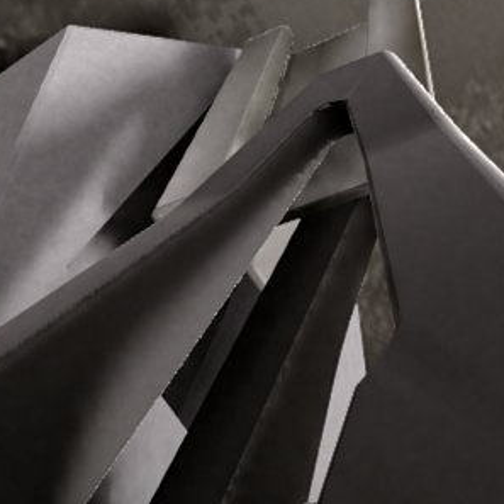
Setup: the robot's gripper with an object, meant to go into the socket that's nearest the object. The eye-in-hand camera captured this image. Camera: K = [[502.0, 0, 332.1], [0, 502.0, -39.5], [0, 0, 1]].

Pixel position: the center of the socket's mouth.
(230, 250)

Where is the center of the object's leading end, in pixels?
(264, 191)

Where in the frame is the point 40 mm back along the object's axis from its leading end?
(431, 130)

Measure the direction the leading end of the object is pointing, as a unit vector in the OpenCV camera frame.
[-0.88, 0.42, 0.23]

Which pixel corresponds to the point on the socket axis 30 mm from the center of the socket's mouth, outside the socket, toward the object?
(346, 196)

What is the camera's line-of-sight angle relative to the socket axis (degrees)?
50.8 degrees

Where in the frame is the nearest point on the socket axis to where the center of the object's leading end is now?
(263, 234)

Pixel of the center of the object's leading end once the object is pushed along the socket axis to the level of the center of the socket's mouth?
(234, 206)

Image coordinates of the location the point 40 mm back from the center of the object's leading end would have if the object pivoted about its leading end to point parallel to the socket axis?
(420, 115)

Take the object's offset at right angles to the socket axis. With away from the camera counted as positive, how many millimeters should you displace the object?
-5.6 mm

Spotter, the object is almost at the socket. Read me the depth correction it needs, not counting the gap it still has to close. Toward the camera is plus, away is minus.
+5.6 mm

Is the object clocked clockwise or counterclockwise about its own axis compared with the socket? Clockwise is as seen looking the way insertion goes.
Counterclockwise

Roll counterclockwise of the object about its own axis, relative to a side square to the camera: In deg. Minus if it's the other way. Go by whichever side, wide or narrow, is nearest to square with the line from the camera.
+35.8

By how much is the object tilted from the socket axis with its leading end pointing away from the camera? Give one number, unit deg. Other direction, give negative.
-5.3

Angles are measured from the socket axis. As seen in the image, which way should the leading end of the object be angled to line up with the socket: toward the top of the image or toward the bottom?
bottom

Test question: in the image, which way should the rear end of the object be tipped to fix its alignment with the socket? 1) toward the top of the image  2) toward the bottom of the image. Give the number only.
1

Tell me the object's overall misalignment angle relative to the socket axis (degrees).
7.2 degrees
